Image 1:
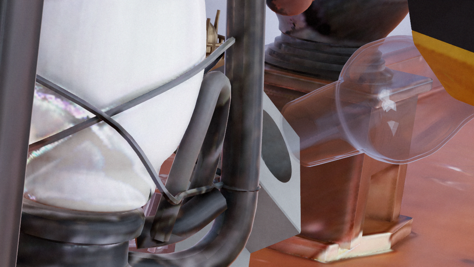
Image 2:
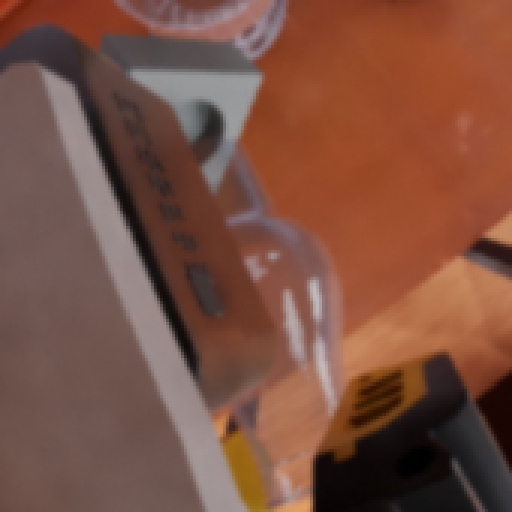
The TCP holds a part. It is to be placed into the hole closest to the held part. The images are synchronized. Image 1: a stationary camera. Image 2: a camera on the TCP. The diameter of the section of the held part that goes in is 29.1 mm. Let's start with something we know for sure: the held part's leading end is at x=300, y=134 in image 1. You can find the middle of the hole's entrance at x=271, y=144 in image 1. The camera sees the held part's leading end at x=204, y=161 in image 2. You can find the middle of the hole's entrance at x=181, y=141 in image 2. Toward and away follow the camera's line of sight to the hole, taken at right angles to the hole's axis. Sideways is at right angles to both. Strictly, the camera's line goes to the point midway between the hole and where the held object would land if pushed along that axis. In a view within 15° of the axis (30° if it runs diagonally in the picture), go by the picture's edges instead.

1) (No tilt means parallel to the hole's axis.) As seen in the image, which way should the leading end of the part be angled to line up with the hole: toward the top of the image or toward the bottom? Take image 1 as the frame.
bottom
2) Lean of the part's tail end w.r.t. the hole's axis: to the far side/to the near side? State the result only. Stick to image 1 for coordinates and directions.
Near side
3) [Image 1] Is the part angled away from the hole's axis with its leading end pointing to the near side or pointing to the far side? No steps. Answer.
Far side
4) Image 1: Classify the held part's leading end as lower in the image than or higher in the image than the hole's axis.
Lower
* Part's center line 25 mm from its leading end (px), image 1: x=349, y=116
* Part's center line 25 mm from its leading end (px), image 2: x=228, y=226
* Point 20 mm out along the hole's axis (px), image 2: x=209, y=179
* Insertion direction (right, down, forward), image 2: [-0.49, -0.59, 0.64]
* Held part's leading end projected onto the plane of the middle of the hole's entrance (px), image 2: x=187, y=138
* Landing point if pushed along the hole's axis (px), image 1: x=273, y=145
